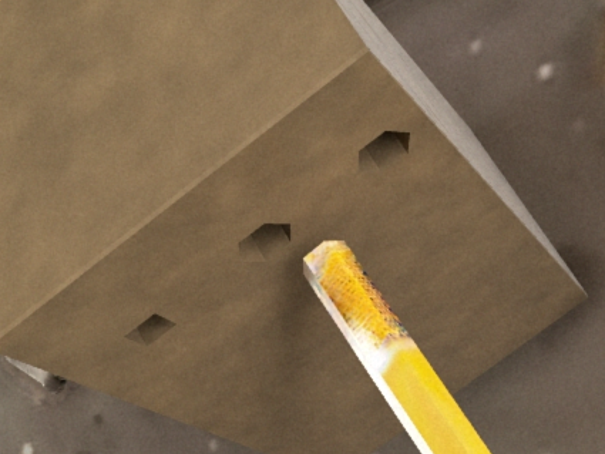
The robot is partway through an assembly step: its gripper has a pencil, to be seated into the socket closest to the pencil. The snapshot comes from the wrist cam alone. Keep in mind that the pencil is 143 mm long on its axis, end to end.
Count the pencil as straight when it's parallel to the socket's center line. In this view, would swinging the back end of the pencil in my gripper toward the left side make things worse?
No
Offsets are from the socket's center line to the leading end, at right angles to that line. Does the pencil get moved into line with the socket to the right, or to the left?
left
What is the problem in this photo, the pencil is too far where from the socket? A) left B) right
B
